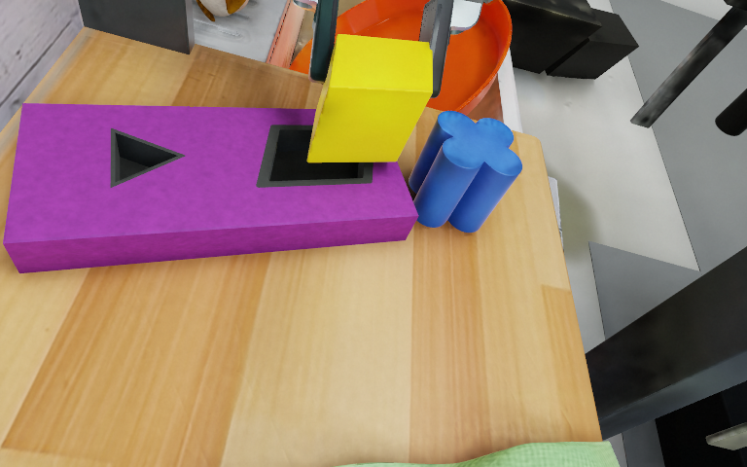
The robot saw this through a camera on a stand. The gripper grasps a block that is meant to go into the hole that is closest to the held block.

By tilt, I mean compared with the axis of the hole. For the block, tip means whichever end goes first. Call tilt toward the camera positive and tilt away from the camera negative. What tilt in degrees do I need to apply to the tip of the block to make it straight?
+3°
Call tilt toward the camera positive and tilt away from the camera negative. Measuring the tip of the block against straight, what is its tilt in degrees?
-3°
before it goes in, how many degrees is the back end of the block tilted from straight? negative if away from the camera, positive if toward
+3°
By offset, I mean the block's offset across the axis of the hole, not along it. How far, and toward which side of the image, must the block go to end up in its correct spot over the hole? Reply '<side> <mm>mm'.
left 12mm
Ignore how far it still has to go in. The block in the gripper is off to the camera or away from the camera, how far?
Away from the camera, 7 mm.
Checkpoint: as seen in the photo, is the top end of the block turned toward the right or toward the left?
right
